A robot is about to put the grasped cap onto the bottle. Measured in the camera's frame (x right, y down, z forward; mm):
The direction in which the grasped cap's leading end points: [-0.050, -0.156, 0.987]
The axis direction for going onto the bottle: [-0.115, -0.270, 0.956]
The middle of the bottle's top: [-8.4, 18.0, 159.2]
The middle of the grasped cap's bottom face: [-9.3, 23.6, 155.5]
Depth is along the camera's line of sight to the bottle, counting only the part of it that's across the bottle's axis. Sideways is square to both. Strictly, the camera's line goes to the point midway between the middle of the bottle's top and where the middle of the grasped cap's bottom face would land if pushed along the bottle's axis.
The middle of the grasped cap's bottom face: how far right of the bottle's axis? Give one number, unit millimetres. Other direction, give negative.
-2.0
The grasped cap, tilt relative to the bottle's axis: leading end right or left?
Right
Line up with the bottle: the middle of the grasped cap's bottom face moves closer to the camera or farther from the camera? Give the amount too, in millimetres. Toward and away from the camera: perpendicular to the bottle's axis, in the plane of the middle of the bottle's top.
Closer, 4.2 mm
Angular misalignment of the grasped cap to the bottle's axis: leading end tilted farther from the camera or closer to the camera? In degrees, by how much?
Farther, 7°
